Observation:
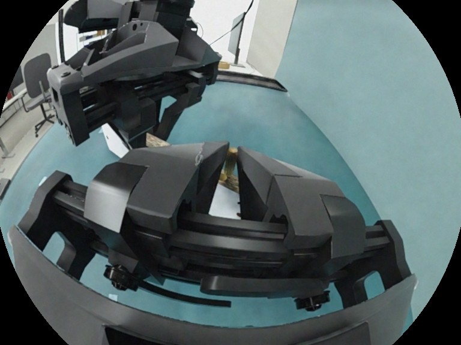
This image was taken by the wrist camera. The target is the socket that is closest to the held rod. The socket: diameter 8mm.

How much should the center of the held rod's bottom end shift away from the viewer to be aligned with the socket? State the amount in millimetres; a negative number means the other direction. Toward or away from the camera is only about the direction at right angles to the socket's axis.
-1.6
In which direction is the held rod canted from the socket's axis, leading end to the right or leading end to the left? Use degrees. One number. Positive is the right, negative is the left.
1
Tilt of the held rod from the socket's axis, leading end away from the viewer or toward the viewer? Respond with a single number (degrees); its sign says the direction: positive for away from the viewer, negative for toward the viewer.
1
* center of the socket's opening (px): (221, 177)
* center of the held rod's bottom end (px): (228, 173)
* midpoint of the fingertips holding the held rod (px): (233, 148)
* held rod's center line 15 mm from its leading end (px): (231, 160)
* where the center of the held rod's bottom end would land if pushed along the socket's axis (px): (227, 176)
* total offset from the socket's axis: 4.8 mm
